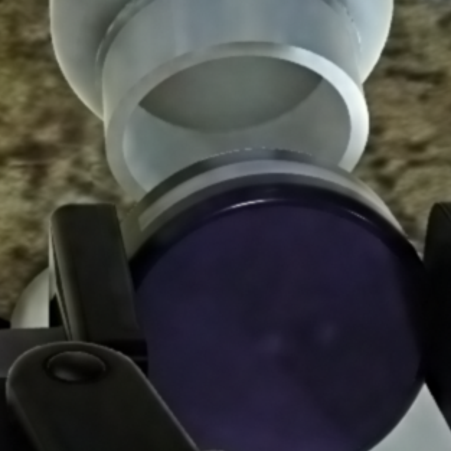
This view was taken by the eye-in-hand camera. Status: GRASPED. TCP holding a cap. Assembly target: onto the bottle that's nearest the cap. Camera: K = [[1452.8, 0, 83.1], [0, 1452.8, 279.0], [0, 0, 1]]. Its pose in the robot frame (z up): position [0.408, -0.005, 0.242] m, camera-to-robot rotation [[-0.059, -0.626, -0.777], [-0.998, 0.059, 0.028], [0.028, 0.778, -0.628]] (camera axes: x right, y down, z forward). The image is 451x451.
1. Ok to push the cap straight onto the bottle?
Not yet. Tilt the cap's tail end 5° left and 27° away from the camera, pivoting on its leading end. Shift the cap 1.9 mm toward the camera. Then guide it straight on.
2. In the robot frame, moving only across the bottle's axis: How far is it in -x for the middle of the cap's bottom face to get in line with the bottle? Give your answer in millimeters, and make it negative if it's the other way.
-2.0
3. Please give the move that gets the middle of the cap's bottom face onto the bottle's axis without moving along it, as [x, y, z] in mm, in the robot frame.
[2.0, -0.2, 0.0]
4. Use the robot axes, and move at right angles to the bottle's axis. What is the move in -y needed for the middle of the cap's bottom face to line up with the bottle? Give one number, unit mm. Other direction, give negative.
0.2
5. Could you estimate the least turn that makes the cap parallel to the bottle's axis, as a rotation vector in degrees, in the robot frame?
[-3, -27, 0]
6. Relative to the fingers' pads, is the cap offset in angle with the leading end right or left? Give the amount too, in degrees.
right, 1°
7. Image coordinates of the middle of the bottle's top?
(236, 140)
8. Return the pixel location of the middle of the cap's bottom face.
(253, 296)
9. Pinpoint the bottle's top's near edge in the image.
(223, 42)
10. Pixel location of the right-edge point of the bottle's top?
(370, 121)
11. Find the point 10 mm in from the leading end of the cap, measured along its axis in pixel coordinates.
(266, 330)
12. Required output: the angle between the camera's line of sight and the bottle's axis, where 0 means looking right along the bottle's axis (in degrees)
46°
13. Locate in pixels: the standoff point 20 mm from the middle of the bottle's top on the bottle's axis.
(251, 252)
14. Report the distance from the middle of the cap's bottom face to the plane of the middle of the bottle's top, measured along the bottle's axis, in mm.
25.5 mm
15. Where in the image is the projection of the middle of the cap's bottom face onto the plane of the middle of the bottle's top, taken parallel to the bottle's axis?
(234, 150)
